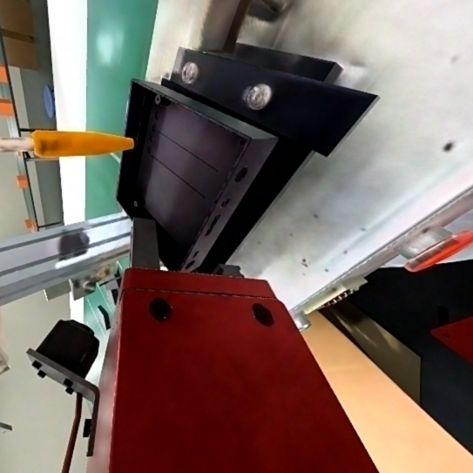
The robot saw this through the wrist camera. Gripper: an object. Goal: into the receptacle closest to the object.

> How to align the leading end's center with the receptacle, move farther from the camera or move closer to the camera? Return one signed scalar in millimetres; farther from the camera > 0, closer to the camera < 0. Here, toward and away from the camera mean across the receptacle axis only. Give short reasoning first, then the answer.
Leading end at (178, 177), receptacle at (193, 174)
Gap along the axis ≈ 25.8 mm
Pushed straight in, it lands at (199, 174)
Its miss has a component of 5.6 px closer to the camera
Scale that way ≈ 0.86 px/mm
Offset = 5.6 / 0.86 = 6.5 mm
Answer: 6.5

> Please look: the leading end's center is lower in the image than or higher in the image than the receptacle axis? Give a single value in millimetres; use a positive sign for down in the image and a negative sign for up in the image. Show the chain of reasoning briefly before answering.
Leading end at (178, 177), receptacle at (193, 174)
Gap along the axis ≈ 25.8 mm
Pushed straight in, it lands at (199, 174)
Its miss has a component of 1.3 px down in the image
Scale that way ≈ 1.13 px/mm
Offset = 1.3 / 1.13 = 1.2 mm
Answer: 1.2
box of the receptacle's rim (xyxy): [148, 86, 289, 255]
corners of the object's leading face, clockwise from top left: (155, 82), (280, 138), (199, 266), (133, 195)
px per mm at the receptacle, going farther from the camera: 0.8
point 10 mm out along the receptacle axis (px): (185, 175)
